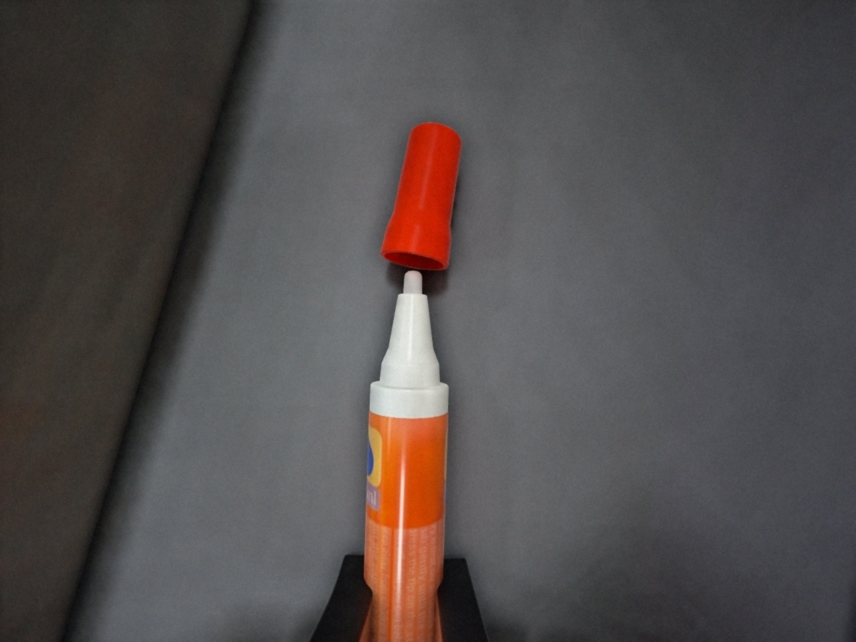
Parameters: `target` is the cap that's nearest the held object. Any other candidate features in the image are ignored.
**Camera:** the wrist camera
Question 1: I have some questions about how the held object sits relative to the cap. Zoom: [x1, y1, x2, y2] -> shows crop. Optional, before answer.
[360, 210, 540, 390]
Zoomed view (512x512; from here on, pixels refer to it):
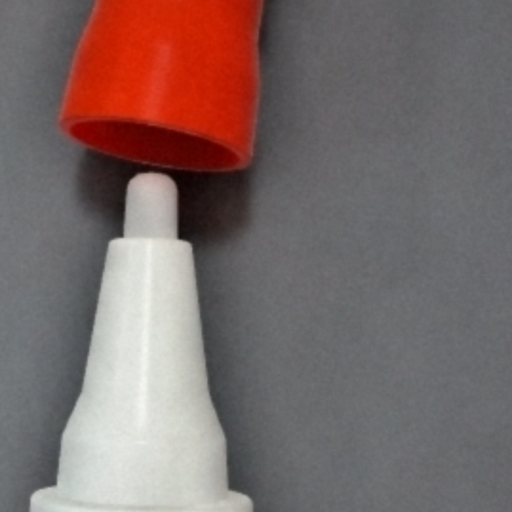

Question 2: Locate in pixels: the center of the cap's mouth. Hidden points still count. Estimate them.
(154,146)

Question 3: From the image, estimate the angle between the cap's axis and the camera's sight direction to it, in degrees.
78°

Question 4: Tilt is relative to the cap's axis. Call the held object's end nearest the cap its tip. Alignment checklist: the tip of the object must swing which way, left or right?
right

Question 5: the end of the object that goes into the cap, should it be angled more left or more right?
right

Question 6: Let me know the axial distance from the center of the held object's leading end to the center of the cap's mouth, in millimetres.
2.2 mm

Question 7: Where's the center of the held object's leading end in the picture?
(152,174)

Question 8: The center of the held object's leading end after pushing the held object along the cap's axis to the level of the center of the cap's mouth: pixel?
(157,146)
